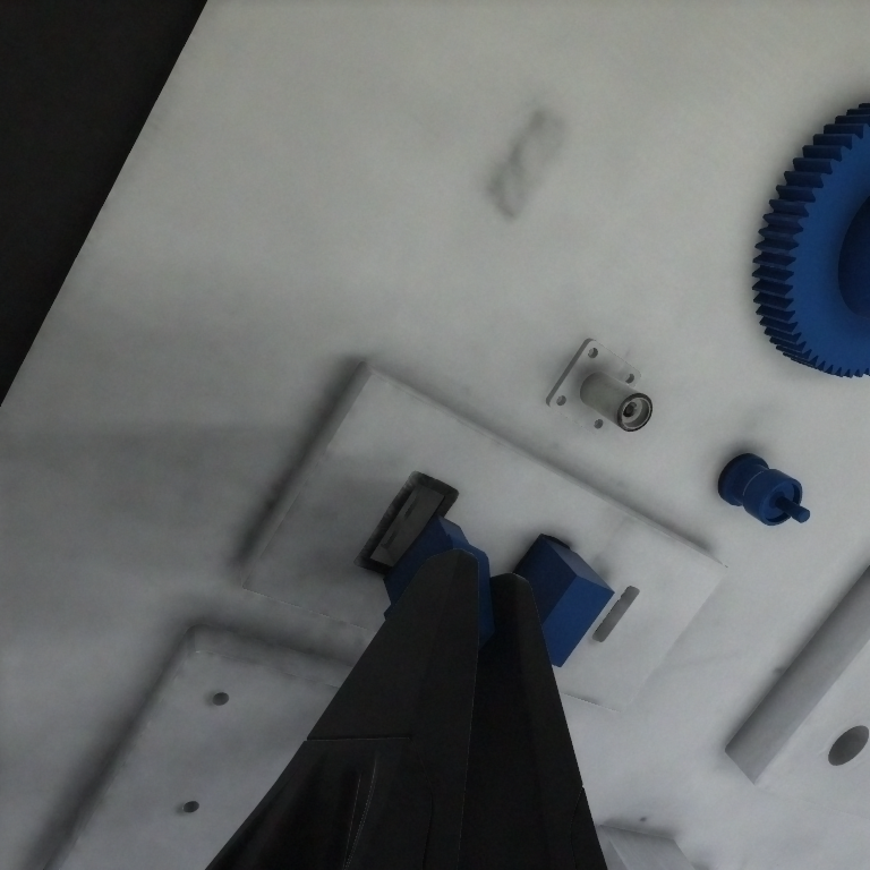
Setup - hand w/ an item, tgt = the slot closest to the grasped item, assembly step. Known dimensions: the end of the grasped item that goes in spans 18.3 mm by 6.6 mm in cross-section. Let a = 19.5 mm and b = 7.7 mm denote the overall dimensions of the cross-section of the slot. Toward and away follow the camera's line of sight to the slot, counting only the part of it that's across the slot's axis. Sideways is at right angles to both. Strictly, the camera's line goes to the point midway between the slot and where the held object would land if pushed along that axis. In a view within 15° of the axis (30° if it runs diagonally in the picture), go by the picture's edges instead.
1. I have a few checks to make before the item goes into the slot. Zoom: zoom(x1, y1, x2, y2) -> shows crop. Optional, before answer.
zoom(330, 470, 510, 650)
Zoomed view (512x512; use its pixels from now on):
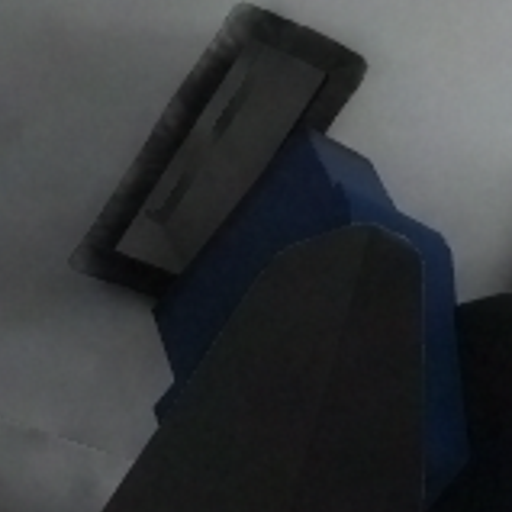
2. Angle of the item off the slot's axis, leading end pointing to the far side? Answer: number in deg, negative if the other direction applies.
-2
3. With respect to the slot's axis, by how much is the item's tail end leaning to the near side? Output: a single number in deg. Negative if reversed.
-2
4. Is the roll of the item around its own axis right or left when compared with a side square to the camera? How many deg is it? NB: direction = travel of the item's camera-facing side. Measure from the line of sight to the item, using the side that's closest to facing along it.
Left, 33°
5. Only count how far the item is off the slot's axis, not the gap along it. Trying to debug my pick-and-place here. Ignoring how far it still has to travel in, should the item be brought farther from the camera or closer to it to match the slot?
Closer
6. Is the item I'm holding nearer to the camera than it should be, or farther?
It's farther than it should be.
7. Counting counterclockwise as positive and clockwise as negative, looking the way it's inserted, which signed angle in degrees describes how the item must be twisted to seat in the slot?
3°
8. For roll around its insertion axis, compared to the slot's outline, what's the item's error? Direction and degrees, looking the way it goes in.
Clockwise 3°
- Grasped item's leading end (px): (260,235)
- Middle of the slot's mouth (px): (222,164)
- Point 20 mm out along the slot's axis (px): (313,318)
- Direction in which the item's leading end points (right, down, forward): [-0.27, -0.45, 0.85]
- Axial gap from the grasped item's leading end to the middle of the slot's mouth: 4 mm
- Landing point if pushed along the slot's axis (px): (243,206)
